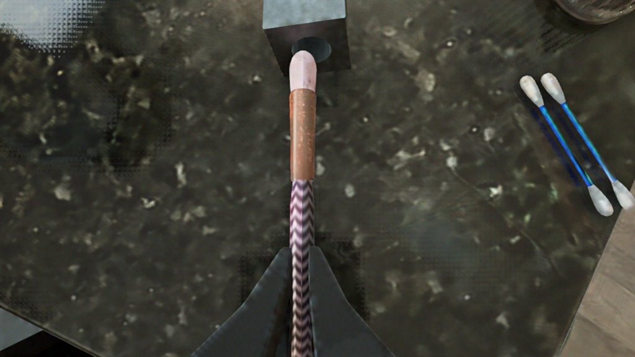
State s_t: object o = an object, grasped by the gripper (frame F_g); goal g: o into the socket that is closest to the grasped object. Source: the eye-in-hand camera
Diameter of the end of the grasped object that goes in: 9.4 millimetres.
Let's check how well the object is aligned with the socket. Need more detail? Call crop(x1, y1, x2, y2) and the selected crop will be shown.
crop(200, 10, 370, 180)
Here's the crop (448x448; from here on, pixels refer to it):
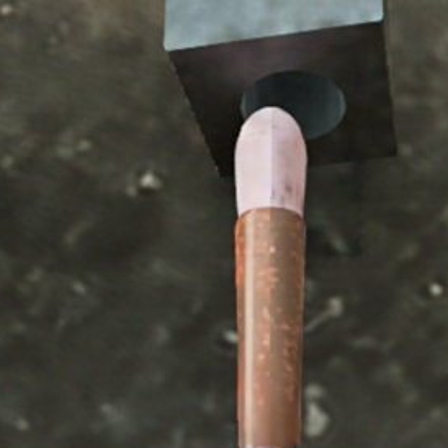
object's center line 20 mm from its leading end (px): (270, 252)
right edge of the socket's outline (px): (345, 107)

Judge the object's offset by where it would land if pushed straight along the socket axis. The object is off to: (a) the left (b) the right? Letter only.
a

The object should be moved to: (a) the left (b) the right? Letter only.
b
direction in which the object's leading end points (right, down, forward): [0.00, -0.99, 0.16]
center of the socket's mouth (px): (293, 107)
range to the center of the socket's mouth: 13.4 cm
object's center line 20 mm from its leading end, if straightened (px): (272, 239)

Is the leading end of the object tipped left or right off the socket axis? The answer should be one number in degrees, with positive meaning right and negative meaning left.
1
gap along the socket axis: 4 mm
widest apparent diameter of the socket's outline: 103 px
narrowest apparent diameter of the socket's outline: 71 px
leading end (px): (271, 111)
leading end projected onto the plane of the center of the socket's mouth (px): (271, 89)

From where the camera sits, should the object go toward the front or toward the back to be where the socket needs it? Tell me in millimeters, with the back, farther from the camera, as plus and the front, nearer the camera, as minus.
+4 mm

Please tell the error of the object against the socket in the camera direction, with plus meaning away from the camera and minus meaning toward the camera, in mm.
-4 mm

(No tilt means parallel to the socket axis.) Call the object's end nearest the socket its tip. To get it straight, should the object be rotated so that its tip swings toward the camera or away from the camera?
Away from the camera

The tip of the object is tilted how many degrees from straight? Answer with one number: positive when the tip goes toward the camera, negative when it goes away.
+10°
